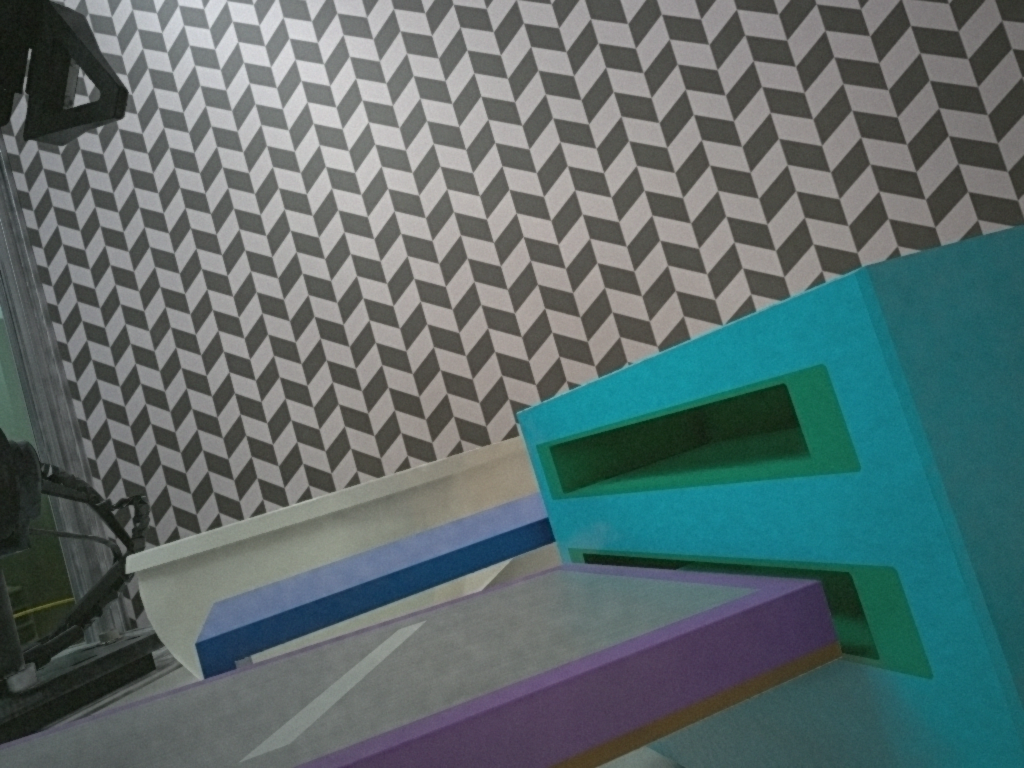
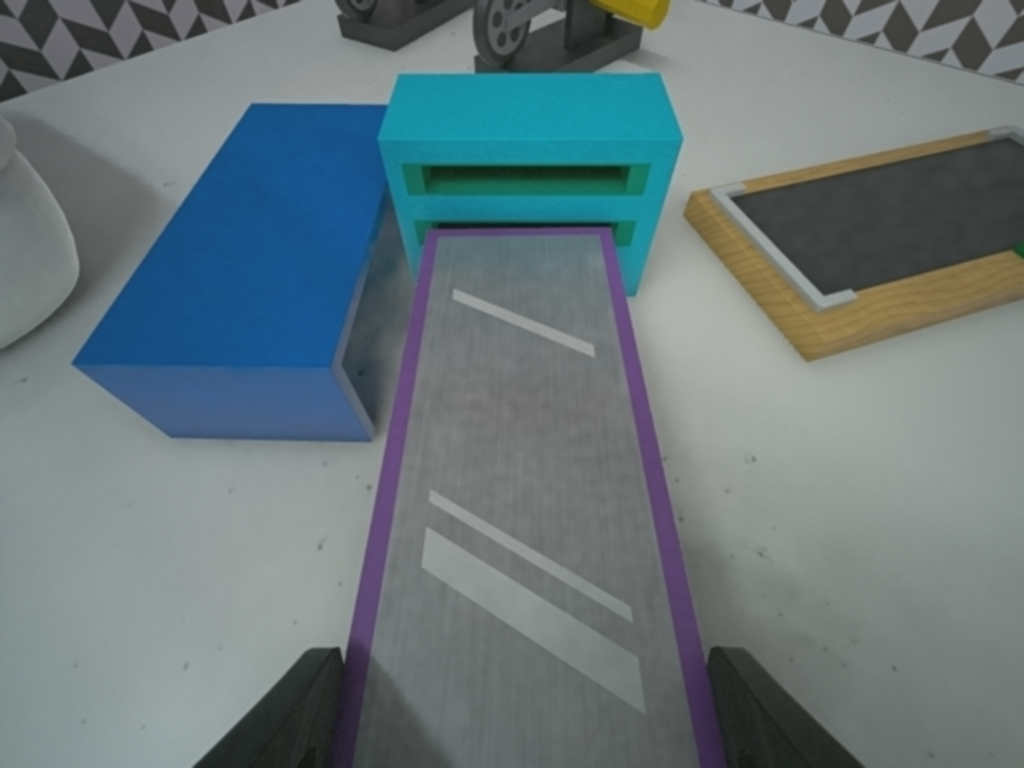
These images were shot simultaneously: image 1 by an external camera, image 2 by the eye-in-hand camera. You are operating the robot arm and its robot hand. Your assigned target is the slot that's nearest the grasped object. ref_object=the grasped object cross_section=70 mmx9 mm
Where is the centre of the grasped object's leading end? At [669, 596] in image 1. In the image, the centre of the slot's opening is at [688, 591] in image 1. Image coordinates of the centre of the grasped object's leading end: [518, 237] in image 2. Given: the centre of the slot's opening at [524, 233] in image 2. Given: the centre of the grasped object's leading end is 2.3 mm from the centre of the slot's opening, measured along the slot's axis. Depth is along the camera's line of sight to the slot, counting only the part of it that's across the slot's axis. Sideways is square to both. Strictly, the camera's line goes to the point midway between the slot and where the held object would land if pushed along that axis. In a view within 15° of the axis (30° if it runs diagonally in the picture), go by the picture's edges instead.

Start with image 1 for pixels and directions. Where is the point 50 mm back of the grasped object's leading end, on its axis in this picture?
[361, 707]
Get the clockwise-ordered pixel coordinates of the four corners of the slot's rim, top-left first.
[582, 553], [850, 572], [880, 660], [597, 602]
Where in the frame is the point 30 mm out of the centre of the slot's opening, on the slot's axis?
[520, 665]
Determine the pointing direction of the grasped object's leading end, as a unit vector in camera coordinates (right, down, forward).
[0.90, -0.19, 0.38]
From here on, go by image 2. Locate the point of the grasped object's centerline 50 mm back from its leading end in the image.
[519, 331]
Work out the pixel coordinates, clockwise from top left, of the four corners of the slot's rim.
[431, 222], [618, 222], [613, 244], [435, 244]
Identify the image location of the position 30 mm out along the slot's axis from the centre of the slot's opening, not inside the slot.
[524, 288]
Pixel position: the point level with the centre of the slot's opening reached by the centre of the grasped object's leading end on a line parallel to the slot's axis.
[518, 233]
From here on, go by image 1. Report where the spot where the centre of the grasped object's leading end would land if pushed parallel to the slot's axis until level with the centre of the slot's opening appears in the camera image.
[680, 591]
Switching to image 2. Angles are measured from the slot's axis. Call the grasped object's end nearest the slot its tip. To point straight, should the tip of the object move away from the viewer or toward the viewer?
toward
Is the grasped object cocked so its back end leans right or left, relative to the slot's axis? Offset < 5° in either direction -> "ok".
ok
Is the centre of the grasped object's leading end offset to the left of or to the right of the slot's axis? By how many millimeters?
left, 2 mm
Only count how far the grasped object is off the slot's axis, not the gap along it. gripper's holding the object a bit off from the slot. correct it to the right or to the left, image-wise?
to the right
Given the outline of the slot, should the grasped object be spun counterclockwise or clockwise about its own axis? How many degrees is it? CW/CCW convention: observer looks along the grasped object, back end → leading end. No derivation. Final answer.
clockwise, 0.5°
